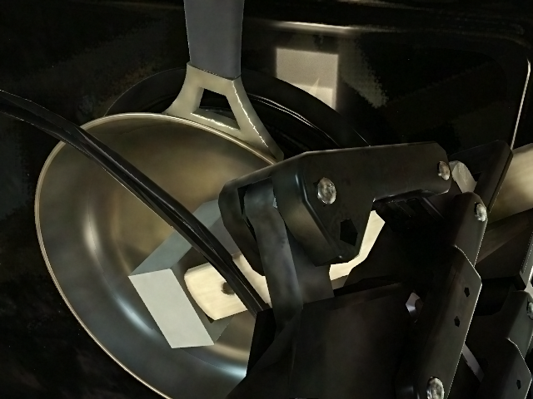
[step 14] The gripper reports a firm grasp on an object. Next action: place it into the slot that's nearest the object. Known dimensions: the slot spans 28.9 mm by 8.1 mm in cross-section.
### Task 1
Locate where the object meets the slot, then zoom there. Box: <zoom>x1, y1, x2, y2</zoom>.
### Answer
<zoom>130, 230, 250, 350</zoom>
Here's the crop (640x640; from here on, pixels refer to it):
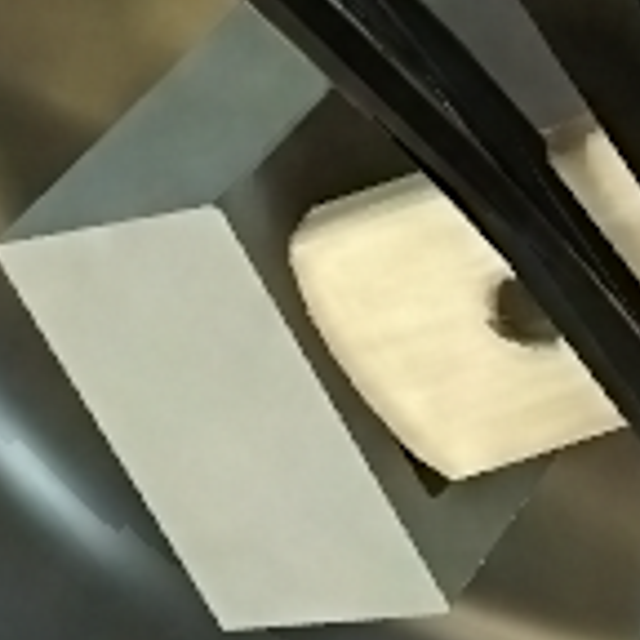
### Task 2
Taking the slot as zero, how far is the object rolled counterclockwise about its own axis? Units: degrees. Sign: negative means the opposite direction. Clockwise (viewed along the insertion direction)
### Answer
-1
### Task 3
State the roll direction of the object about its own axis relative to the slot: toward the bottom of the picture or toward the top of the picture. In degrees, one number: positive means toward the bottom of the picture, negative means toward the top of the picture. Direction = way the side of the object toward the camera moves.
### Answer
-1
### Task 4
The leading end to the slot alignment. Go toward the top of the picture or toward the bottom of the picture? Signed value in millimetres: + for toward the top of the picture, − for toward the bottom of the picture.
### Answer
0
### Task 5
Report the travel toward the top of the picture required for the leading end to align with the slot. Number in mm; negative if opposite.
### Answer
0
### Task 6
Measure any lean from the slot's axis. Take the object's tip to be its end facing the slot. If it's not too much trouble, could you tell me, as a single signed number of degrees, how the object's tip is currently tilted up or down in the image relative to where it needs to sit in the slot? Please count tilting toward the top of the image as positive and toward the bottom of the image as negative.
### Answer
-9°
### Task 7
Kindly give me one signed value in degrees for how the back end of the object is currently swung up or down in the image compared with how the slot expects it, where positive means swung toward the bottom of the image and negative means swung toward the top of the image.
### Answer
-9°
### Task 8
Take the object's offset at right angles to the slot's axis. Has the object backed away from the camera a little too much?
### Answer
No
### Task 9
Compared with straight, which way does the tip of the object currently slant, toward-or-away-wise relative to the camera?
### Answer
Toward the camera
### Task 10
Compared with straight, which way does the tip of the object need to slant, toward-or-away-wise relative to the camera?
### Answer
Away from the camera
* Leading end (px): [353, 355]
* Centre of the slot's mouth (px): [382, 348]
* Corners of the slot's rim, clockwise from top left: [331, 190], [475, 447], [432, 505], [283, 243]
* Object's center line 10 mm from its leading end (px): [439, 324]
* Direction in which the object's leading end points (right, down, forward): [-0.80, 0.35, 0.48]
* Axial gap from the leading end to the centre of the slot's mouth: 1 mm
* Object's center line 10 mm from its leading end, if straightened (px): [439, 342]
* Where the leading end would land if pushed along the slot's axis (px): [347, 355]
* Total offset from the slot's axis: 5 mm
